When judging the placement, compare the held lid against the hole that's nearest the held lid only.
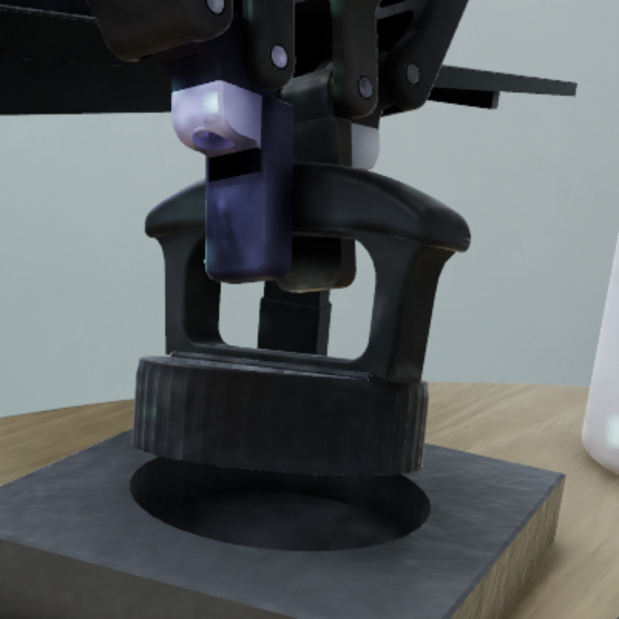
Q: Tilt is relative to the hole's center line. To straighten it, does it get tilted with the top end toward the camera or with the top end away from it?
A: Top toward
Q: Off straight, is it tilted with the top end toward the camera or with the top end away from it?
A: Top away
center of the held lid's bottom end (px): [279, 456]
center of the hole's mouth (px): [282, 491]
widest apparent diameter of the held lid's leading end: 290 px
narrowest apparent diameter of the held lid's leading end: 30 px
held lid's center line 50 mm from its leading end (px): [292, 241]
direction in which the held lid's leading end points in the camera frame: [-0.09, 0.98, 0.20]
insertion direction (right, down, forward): [-0.12, 0.90, 0.41]
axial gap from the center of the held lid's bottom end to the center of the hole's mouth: 9.1 mm
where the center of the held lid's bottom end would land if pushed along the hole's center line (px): [276, 492]
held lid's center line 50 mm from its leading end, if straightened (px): [294, 243]
